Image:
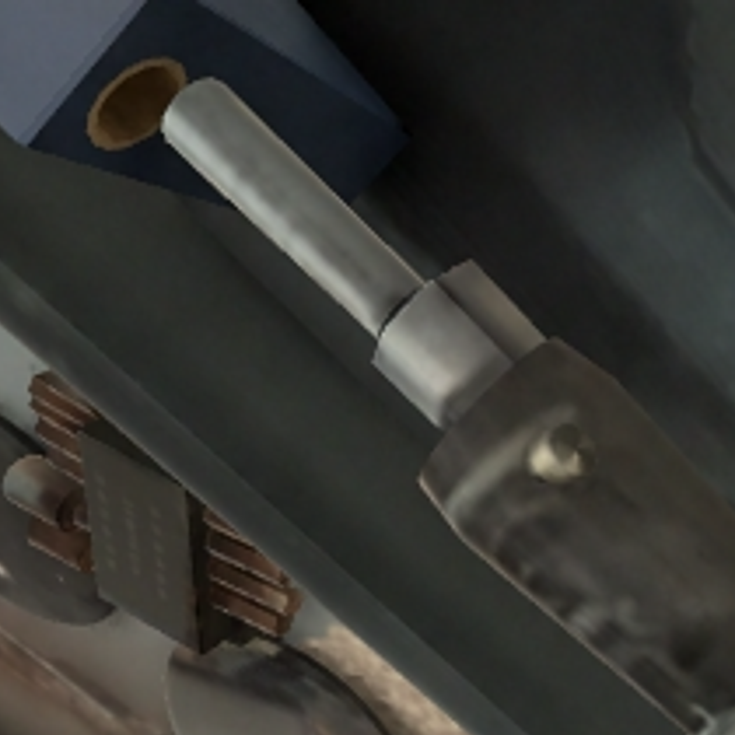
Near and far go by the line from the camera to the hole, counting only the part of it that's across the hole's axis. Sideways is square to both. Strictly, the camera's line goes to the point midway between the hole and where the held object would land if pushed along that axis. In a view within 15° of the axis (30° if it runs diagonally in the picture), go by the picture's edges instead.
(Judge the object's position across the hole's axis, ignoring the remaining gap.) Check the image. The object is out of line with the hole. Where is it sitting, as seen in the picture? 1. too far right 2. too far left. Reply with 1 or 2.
1

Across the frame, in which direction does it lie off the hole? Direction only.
right

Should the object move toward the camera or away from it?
away

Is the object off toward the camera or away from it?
toward

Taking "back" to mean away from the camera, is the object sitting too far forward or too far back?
too far forward
